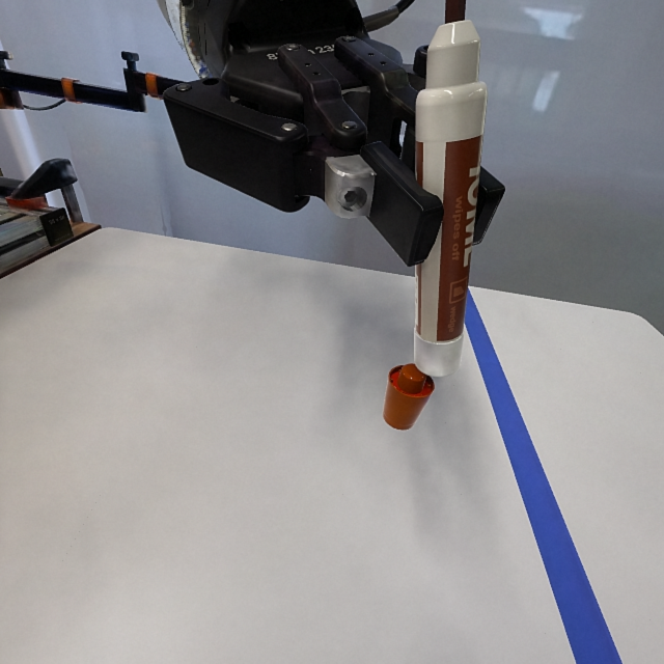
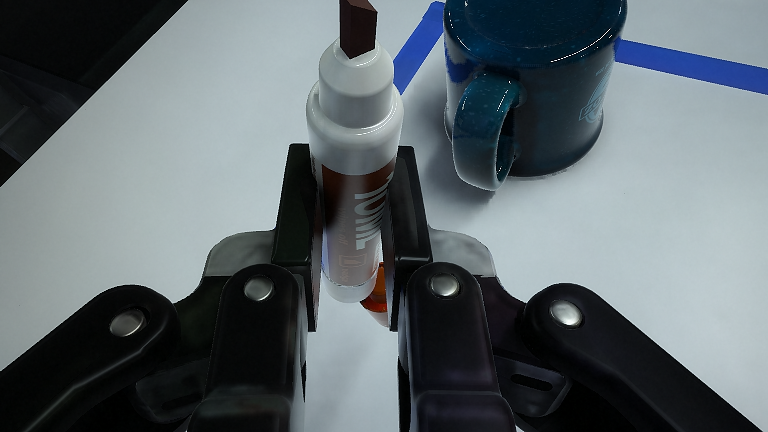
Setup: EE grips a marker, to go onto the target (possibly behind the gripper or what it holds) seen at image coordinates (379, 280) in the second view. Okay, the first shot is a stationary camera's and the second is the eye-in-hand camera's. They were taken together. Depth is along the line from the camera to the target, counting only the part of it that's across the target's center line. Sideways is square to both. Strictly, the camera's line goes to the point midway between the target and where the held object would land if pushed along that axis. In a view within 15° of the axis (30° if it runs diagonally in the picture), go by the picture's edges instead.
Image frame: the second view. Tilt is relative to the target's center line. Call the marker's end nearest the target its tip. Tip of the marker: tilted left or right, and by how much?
Left by 10°

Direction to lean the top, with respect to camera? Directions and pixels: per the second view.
Away from the camera.

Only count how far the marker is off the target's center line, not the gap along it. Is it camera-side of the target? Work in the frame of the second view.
No.

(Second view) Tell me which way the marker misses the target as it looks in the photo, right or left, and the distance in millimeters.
Left, 8.7 millimeters
